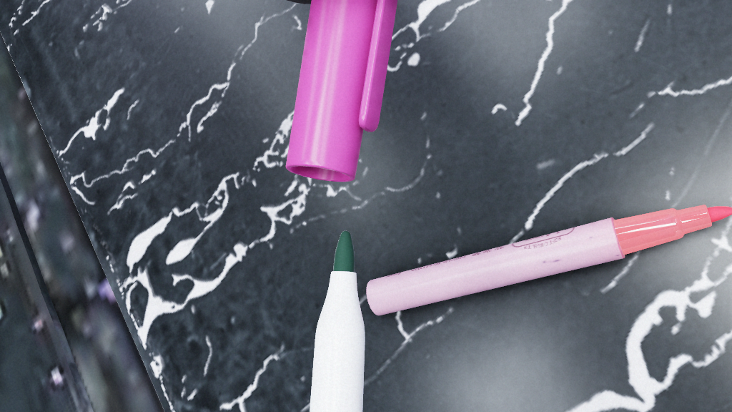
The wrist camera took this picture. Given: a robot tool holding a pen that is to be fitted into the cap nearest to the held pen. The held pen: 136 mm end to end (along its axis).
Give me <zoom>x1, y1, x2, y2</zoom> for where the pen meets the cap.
<zoom>220, 80, 510, 370</zoom>
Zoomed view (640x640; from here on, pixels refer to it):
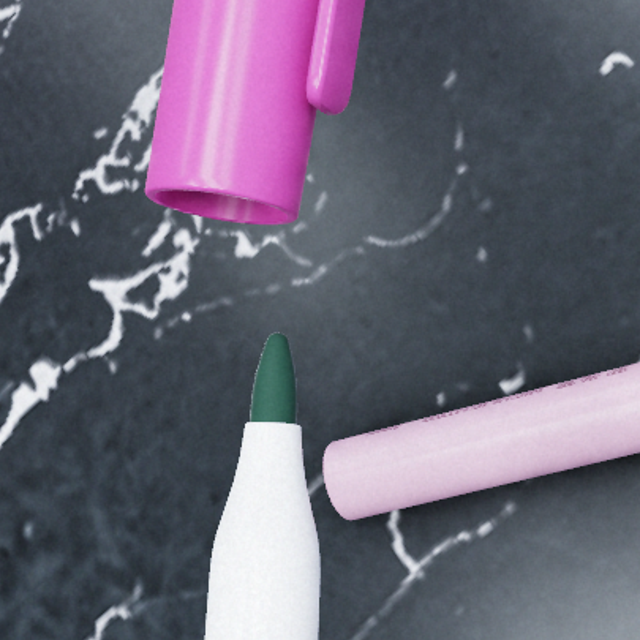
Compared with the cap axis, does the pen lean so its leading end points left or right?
left
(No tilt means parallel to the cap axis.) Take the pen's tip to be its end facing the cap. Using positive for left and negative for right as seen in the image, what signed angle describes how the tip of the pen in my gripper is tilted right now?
5°
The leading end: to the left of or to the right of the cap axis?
right
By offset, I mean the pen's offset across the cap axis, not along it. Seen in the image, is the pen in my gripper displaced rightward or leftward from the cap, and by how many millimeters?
Rightward, 5.4 mm
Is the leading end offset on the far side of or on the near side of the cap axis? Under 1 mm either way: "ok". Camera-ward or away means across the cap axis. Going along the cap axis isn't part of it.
far side
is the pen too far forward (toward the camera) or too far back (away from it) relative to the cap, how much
too far back, 8.8 mm
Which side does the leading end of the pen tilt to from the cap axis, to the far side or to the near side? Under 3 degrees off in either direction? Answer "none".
none
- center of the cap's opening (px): [221, 207]
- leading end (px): [278, 332]
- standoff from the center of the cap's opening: 7.1 mm
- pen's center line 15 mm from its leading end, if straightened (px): [247, 534]
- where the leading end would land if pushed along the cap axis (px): [292, 239]
